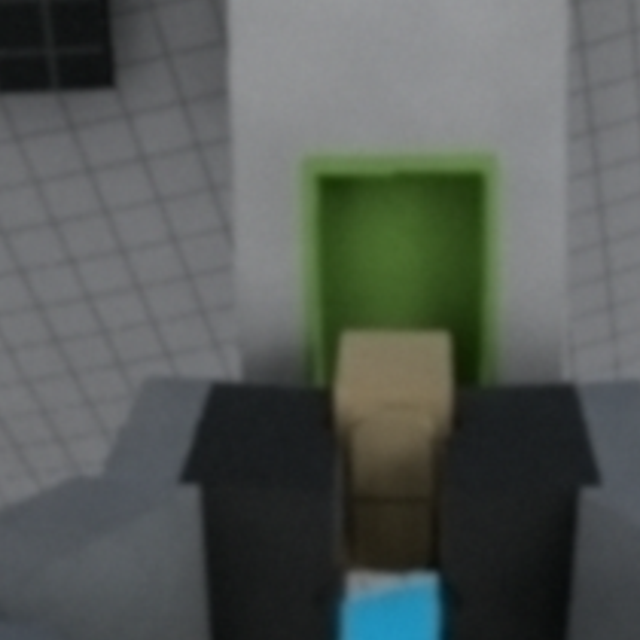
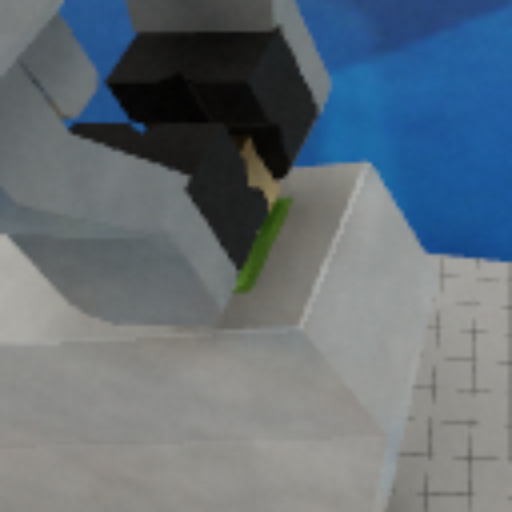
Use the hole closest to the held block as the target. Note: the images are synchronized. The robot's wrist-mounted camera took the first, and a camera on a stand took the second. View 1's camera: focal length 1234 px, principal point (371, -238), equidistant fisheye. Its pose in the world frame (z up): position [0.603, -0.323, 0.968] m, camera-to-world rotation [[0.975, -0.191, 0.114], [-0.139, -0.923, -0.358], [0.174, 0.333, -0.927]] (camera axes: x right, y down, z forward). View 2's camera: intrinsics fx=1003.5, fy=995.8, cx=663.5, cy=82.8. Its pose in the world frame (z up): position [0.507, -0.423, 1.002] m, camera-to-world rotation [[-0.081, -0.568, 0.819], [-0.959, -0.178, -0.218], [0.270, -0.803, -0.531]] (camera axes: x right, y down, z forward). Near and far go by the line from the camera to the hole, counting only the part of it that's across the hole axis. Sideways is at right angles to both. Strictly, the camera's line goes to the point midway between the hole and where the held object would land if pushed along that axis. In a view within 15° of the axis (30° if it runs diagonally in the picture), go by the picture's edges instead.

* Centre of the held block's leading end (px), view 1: (394, 423)
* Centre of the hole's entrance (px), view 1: (400, 301)
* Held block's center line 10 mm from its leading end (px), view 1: (392, 488)
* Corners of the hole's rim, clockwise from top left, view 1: (312, 172), (487, 170), (486, 421), (317, 423)
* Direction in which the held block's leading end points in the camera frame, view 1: [0.04, 0.05, 1.00]
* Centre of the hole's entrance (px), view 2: (190, 248)
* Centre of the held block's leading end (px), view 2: (211, 211)
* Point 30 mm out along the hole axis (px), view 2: (50, 83)
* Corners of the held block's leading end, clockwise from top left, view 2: (168, 188), (282, 186), (258, 236), (139, 236)
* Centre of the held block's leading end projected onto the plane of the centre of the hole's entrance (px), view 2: (240, 247)
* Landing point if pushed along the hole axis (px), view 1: (394, 388)

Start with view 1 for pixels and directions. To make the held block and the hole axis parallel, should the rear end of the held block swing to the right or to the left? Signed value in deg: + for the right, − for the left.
1.0

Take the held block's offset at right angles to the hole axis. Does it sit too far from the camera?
Yes.

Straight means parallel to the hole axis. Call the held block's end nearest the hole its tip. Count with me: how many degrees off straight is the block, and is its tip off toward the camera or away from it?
4.5 degrees, toward the camera.

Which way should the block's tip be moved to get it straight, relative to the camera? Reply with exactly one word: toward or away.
away

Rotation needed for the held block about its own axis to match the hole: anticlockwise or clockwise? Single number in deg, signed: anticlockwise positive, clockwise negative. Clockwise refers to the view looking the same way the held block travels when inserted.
1.0

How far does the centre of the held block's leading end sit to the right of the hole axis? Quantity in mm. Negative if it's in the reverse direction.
-0.5

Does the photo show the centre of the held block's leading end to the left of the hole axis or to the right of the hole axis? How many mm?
0.5 mm left
